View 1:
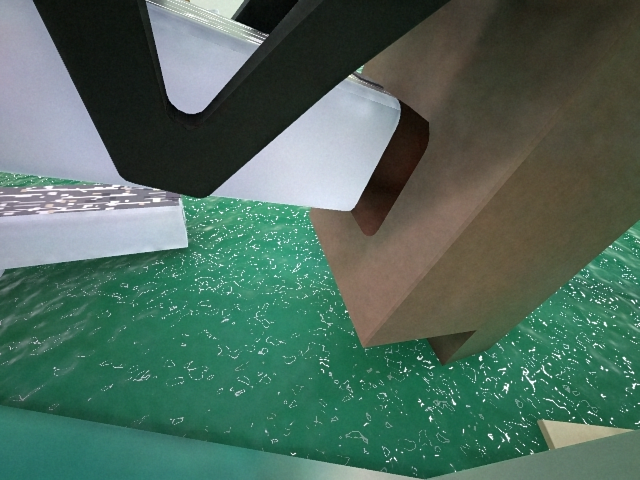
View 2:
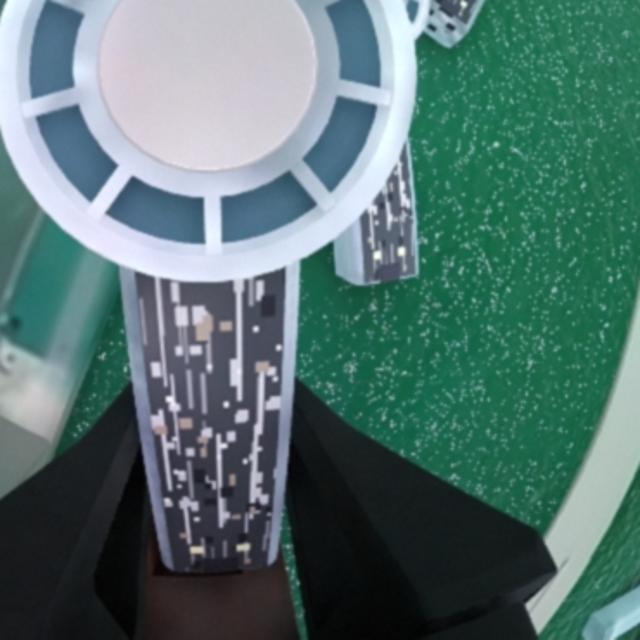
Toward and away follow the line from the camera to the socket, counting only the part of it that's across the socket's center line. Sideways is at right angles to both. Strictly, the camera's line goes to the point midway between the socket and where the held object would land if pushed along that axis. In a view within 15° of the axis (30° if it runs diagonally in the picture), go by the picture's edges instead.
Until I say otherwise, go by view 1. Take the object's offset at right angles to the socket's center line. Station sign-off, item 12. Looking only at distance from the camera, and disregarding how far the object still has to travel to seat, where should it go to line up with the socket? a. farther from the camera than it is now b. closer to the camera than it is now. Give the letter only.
b
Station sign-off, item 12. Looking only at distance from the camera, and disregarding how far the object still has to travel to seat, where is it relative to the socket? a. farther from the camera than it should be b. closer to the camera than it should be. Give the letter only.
a
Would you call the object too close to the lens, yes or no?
No
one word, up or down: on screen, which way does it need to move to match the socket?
down
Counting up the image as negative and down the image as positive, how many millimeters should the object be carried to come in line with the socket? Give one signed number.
+4.1 mm
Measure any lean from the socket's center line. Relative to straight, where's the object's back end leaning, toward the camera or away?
It's leaning toward the camera.
